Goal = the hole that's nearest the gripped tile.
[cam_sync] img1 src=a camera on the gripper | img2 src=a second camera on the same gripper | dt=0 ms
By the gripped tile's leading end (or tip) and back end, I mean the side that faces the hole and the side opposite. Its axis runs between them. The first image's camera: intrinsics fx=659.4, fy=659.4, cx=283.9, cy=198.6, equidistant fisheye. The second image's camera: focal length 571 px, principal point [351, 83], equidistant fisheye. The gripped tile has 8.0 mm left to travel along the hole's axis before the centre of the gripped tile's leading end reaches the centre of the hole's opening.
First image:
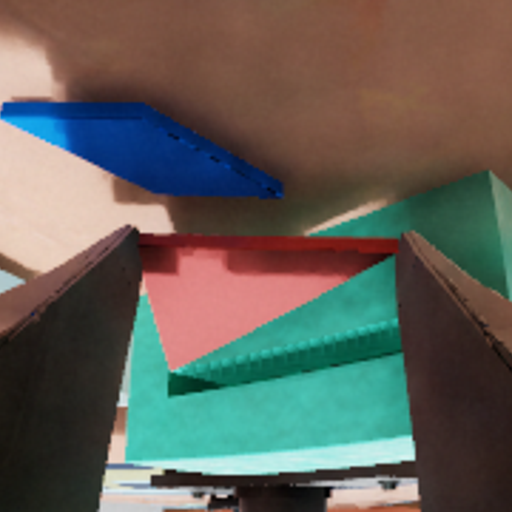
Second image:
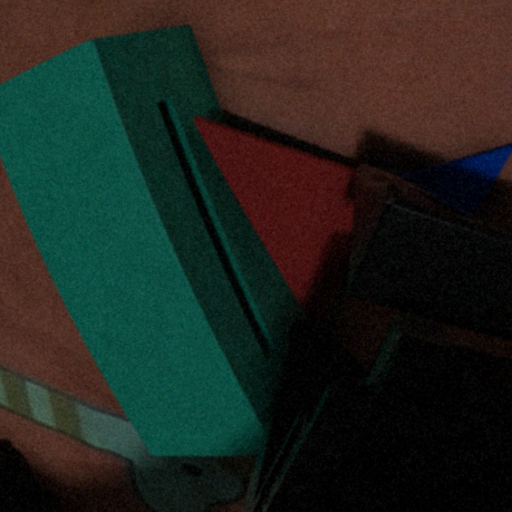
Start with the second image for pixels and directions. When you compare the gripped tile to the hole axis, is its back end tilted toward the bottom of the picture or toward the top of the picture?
up

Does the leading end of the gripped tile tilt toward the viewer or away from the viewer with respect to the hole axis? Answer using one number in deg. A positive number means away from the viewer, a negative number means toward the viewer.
-9

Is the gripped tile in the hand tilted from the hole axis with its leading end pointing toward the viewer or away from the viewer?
toward

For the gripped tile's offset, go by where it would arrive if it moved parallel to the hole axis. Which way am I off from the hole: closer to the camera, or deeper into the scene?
Deeper into the scene.

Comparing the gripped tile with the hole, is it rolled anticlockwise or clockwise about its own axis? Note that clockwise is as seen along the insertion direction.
anticlockwise

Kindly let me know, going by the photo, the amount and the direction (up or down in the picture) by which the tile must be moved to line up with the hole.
Up, 1.9 mm

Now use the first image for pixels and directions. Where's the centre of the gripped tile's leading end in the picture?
[270, 315]

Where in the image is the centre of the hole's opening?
[274, 363]

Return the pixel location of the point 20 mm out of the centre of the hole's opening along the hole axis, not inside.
[221, 348]

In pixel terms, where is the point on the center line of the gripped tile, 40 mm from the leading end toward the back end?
[145, 245]

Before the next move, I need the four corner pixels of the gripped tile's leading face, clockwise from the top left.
[174, 359], [397, 239], [399, 253], [172, 371]

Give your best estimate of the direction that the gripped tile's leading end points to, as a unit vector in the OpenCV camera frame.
[0.71, 0.49, 0.51]

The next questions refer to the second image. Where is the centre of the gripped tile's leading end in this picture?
[258, 233]

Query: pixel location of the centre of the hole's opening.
[218, 236]

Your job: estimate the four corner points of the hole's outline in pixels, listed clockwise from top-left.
[156, 102], [170, 96], [276, 347], [268, 362]

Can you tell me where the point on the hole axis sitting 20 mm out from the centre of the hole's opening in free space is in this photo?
[275, 222]

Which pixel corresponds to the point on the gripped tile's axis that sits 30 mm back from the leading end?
[343, 196]

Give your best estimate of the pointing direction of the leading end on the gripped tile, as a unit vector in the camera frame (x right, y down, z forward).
[-0.91, 0.42, 0.04]

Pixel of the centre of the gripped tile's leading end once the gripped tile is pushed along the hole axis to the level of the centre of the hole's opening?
[237, 238]

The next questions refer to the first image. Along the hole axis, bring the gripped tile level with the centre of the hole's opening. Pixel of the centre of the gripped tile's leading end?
[289, 322]
